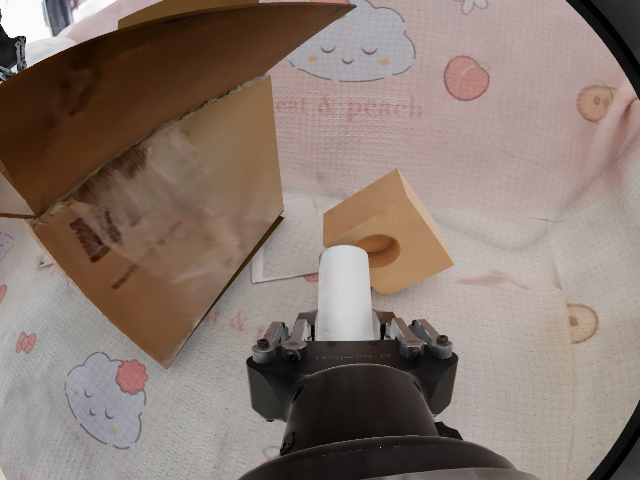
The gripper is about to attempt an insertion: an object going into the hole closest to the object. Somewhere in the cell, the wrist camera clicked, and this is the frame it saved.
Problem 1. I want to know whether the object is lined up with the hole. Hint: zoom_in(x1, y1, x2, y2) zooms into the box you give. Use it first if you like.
zoom_in(250, 190, 450, 390)
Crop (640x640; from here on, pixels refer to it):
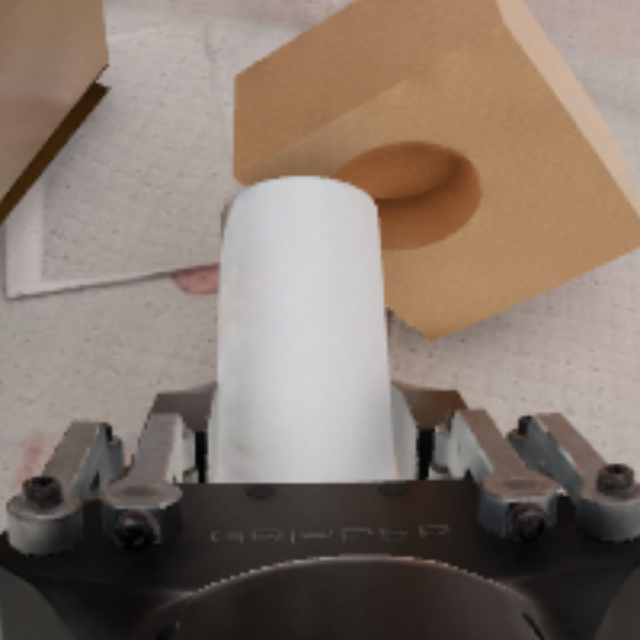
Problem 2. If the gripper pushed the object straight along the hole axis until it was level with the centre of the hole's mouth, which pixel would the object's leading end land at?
(298, 196)
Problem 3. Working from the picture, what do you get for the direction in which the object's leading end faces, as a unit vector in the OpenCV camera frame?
[0.01, -0.84, 0.54]
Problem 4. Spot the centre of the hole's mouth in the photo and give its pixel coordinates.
(403, 199)
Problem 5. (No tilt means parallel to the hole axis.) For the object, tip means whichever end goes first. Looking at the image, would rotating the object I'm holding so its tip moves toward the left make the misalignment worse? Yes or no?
No
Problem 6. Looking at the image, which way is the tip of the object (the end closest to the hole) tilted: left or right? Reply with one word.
right
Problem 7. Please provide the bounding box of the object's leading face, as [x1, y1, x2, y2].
[220, 176, 377, 253]
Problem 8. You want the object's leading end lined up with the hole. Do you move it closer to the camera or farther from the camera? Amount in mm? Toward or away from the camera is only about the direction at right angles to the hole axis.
5.6 mm farther
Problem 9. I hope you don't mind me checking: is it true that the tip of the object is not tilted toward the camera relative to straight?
No
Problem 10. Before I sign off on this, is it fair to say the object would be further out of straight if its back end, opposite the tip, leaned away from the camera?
Yes
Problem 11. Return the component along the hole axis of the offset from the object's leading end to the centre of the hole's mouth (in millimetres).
7.6
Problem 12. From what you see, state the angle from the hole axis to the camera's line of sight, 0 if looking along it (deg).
49
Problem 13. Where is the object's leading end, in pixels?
(299, 217)
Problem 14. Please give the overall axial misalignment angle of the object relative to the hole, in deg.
12
